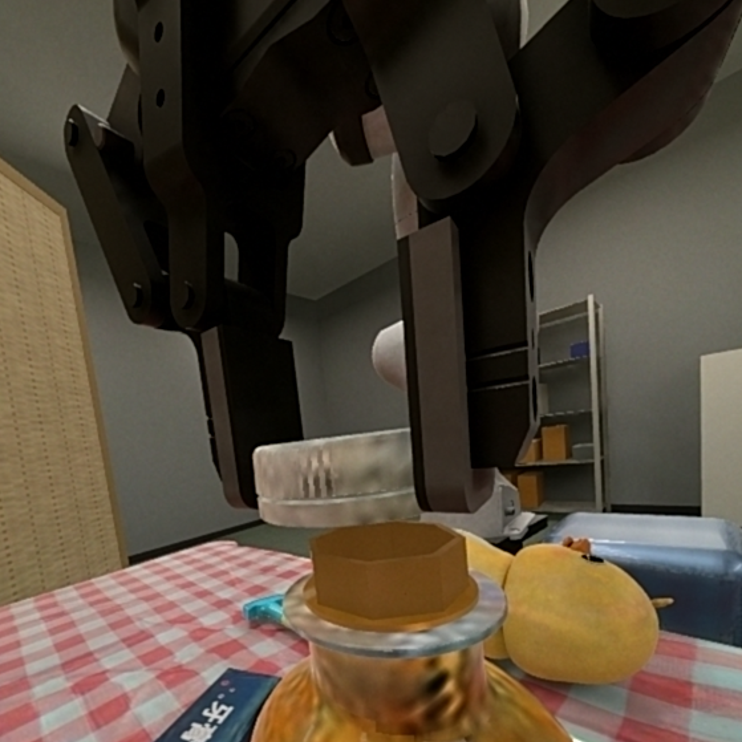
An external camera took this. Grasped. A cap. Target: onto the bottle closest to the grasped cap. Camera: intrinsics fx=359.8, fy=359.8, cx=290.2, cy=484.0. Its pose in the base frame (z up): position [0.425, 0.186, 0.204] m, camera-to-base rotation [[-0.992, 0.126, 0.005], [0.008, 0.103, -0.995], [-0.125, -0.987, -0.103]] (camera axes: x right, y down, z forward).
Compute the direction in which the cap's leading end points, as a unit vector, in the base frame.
[0.00, -0.01, -1.00]

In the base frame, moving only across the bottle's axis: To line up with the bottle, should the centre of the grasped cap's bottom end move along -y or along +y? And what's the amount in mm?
+y, 0.4 mm

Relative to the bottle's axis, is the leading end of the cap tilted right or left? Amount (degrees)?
Left, 0.2 degrees

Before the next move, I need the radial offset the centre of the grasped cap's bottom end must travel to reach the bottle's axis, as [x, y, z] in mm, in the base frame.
[-5.2, 0.4, 0.0]

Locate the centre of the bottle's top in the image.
[380, 537]

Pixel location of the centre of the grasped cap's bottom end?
[350, 504]

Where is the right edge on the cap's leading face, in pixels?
[445, 496]

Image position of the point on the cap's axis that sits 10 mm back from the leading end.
[344, 454]

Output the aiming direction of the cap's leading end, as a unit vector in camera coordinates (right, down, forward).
[0.12, 0.99, 0.11]

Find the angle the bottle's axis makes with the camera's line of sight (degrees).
74.4 degrees

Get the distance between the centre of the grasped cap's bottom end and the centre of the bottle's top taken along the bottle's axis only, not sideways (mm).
7.2 mm

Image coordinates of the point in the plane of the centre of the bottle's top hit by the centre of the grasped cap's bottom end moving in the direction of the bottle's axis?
[354, 540]
